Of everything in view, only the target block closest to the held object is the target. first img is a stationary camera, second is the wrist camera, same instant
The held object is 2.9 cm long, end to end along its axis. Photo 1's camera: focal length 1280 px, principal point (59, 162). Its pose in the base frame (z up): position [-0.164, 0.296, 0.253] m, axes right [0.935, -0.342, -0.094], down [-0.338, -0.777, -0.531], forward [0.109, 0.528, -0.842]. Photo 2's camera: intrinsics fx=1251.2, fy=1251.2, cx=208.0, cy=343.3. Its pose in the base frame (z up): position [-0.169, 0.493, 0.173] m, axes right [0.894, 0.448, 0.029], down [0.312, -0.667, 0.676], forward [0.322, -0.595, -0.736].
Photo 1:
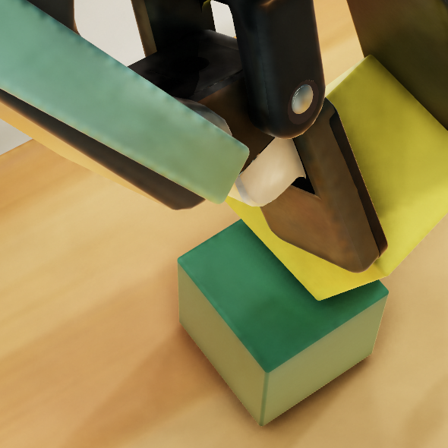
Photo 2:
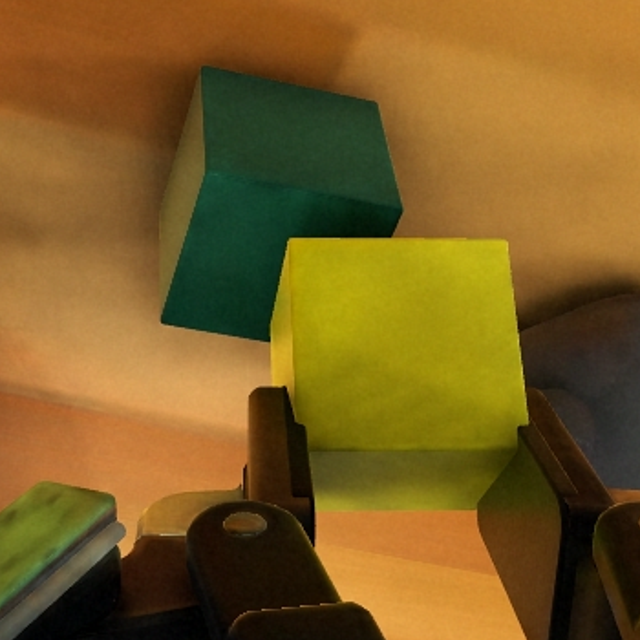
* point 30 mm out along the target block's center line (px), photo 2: (294, 416)
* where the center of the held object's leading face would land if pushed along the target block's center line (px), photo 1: (311, 216)
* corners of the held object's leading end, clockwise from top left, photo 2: (288, 235), (508, 236), (458, 324), (269, 324)
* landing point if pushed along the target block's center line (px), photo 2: (373, 250)
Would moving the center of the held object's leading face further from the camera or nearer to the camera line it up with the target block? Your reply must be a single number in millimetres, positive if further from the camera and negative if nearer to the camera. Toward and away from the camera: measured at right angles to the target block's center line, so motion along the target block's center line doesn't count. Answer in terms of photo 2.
0.8
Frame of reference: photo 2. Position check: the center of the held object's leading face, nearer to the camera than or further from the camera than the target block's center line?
nearer
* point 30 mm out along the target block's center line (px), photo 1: (290, 194)
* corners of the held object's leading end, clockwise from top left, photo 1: (213, 190), (311, 96), (412, 203), (317, 302)
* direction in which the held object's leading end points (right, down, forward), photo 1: [-0.21, 0.25, 0.95]
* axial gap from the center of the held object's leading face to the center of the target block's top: 7.5 mm
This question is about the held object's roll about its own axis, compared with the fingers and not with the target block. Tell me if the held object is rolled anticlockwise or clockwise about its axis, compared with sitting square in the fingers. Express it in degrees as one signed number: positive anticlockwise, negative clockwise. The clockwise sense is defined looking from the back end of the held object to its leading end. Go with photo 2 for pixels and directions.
-0.7
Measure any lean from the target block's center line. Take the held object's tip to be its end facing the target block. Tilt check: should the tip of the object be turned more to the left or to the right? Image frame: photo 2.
left
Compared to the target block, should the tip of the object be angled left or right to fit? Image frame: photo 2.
Left.
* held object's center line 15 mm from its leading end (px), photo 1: (347, 179)
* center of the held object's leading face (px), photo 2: (380, 283)
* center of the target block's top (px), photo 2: (277, 270)
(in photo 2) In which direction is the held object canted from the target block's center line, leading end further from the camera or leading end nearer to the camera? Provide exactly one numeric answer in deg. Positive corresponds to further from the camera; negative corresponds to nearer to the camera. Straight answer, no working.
-24.2
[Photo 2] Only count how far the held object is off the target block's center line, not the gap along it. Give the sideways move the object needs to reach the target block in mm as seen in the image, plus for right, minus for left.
-14.2 mm
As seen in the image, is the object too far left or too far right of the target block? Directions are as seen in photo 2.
Too far right
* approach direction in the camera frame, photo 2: [-0.03, -0.68, 0.74]
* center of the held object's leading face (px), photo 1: (314, 197)
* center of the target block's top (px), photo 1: (281, 274)
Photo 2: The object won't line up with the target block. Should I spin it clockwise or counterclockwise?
Spin it 12.7° clockwise.
